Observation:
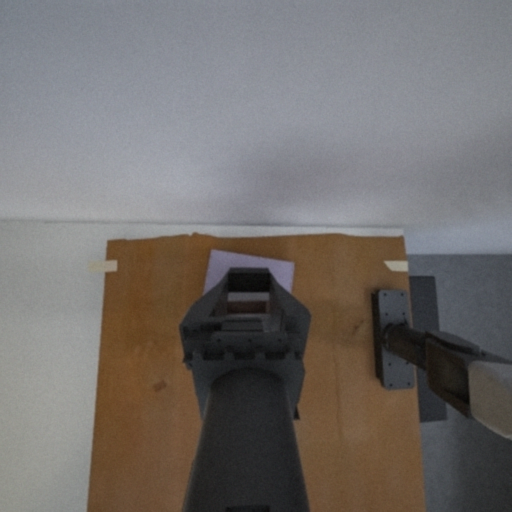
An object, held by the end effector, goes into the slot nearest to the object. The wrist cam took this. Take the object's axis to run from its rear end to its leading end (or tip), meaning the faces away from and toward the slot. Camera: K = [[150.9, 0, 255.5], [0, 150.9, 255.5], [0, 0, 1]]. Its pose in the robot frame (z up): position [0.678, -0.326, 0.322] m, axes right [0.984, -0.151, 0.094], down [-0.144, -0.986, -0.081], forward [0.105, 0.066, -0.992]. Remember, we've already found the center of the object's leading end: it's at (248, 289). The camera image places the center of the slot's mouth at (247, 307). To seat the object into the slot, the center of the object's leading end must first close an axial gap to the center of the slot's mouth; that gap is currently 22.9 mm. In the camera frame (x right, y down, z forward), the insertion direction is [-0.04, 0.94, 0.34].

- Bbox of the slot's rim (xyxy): [225, 301, 268, 313]
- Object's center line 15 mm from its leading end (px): (249, 278)
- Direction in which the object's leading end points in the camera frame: [-0.03, 0.95, 0.30]
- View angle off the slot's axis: 52 deg
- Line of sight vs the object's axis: 60 deg
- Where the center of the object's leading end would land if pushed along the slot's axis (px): (248, 304)
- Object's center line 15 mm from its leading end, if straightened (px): (249, 278)

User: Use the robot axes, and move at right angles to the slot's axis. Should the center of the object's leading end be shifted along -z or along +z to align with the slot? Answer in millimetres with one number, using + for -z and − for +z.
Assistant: -5.0

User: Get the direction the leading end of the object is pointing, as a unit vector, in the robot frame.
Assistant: [-0.14, -0.92, -0.38]

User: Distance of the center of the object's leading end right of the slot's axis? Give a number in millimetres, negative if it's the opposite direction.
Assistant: 1.9

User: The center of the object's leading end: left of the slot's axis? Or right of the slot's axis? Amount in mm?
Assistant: 1.9 mm right

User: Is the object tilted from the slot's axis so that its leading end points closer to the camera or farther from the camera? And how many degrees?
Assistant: 2 deg closer

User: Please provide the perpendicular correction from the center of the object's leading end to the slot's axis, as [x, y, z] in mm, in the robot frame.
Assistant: [-2.5, -1.9, 5.0]

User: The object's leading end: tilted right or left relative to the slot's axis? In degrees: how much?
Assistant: 0 deg

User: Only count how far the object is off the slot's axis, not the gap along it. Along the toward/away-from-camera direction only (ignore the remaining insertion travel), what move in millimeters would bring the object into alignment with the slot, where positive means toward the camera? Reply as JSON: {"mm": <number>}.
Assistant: {"mm": 5.6}

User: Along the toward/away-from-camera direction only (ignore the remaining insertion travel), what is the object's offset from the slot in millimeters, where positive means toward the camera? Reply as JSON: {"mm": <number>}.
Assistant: {"mm": -5.6}

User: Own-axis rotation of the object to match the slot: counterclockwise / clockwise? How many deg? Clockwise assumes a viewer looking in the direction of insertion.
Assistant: 2 deg counterclockwise
